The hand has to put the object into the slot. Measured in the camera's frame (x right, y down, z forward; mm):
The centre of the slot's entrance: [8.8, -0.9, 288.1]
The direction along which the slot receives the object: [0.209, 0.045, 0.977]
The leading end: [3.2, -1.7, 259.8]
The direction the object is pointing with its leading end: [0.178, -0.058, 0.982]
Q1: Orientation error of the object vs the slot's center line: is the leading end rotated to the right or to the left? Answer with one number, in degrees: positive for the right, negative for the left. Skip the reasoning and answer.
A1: -2

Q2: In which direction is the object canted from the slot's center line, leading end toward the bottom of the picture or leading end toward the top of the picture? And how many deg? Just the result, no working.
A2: 6° up

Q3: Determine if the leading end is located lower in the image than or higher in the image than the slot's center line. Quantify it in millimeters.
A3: 0.5 mm lower

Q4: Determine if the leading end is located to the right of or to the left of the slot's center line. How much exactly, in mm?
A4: 0.5 mm right
